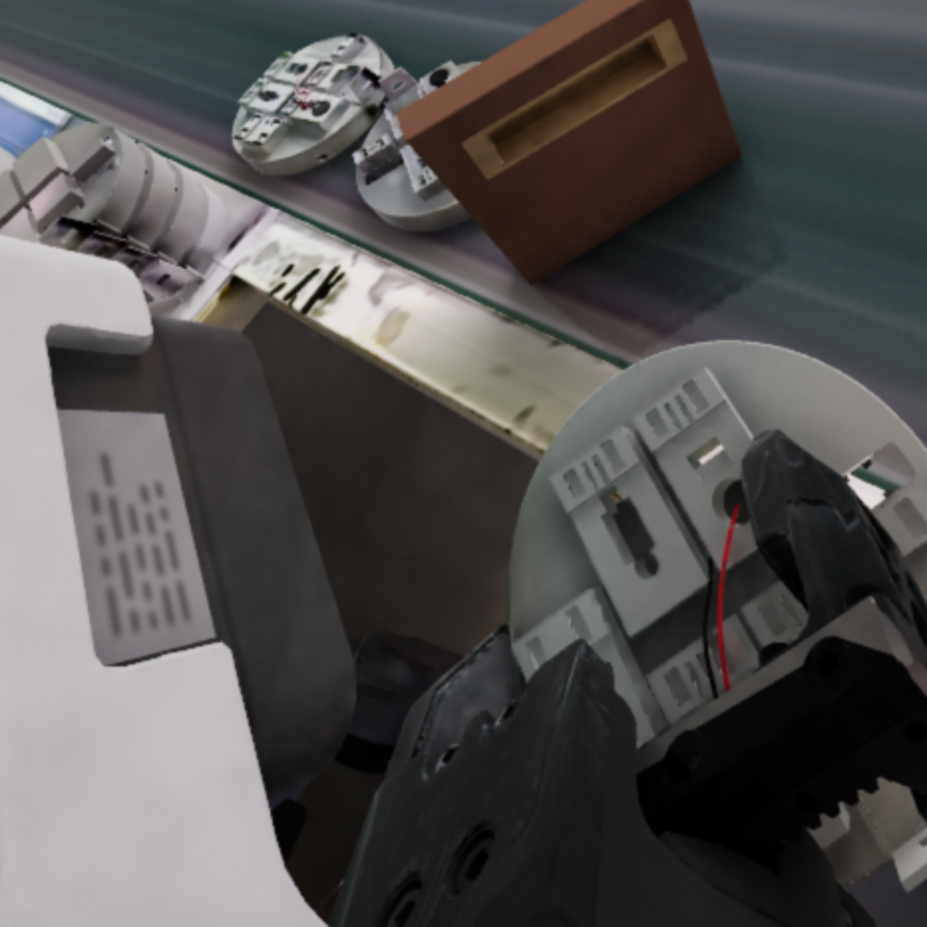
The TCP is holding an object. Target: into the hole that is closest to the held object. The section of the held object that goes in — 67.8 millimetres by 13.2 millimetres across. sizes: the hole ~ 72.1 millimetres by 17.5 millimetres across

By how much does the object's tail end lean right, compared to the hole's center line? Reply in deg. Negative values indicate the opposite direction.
2
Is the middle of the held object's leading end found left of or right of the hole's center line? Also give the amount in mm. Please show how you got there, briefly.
Leading end at [617, 381], hole at [578, 100]
Gap along the axis ≈ 110.4 mm
Pushed straight in, it lands at [495, 138]
Its miss has a component of 90.7 px left
Scale that way ≈ 2.74 px/mm
Offset = 90.7 / 2.74 = 33.1 mm
Answer: left, 33.1 mm
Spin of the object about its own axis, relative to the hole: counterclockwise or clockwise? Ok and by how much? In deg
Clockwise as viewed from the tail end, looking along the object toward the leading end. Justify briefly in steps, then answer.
Across its leading end, its midline runs from [579, 408] to [655, 354]
Matched to the hole, that would run from [577, 408] to [656, 355]
So it's rolled about 6° counterclockwise
Answer: counterclockwise, 6°
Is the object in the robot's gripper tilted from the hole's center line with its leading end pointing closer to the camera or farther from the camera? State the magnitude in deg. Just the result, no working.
closer, 13°
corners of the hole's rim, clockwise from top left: [482, 135], [653, 32], [667, 66], [504, 165]
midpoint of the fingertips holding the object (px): [633, 539]
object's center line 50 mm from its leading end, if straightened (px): [710, 566]
